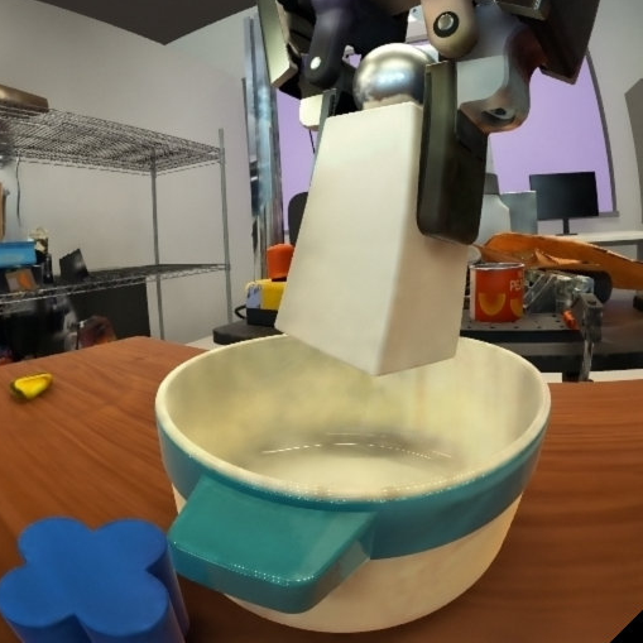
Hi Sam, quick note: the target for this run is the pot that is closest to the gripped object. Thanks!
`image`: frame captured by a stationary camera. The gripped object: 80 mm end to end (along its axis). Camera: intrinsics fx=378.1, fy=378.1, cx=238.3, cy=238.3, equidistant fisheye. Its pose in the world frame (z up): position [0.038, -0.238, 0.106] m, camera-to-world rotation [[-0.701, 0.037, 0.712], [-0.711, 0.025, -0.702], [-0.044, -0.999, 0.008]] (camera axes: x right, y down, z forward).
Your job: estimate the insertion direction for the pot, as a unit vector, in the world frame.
[0.00, 0.00, -1.00]

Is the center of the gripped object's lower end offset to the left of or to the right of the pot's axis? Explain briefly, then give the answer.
Lower end at (366, 345), pot at (353, 374)
Gap along the axis ≈ 15.9 mm
Pushed straight in, it lands at (364, 402)
Its miss has a component of 11.9 px to the right
Scale that way ≈ 3.36 px/mm
Offset = 11.9 / 3.36 = 3.5 mm
Answer: Right

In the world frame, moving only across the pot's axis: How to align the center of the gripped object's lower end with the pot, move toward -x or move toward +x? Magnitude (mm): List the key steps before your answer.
Move to the right ≈ -3.6 mm, along [-0.89, -0.46, 0.00]
Move further from the camera ≈ 21.8 mm, along [0.46, -0.89, 0.00]
x: -3.6 × -0.89 + 21.8 × 0.46 = 13.2 mm
Answer: 13.2 mm +x

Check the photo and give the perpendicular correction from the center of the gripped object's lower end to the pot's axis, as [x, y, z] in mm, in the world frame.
[13.1, -17.7, 0.0]

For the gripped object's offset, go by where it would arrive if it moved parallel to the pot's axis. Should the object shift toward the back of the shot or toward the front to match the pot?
Toward the back

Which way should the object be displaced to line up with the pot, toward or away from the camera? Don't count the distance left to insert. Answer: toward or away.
away

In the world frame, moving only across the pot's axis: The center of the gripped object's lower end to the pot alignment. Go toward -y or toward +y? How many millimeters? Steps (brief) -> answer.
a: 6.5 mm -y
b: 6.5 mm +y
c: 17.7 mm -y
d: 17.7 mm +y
Move to the right ≈ -3.6 mm, along [-0.89, -0.46, 0.00]
Move further from the camera ≈ 21.8 mm, along [0.46, -0.89, 0.00]
y: -3.6 × -0.46 + 21.8 × -0.89 = -17.7 mm
Answer: c

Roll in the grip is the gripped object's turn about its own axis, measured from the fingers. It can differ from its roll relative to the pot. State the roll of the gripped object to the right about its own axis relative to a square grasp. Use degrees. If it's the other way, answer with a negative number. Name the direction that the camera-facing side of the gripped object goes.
-1

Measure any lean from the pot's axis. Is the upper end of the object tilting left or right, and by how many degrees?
Right, 11 degrees

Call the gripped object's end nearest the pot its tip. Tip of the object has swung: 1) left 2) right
1
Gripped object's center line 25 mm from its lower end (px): (384, 249)
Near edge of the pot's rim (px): (341, 486)
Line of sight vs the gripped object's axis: 75°
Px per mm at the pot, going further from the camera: 1.1
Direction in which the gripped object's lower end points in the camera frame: [-0.15, 0.99, 0.03]
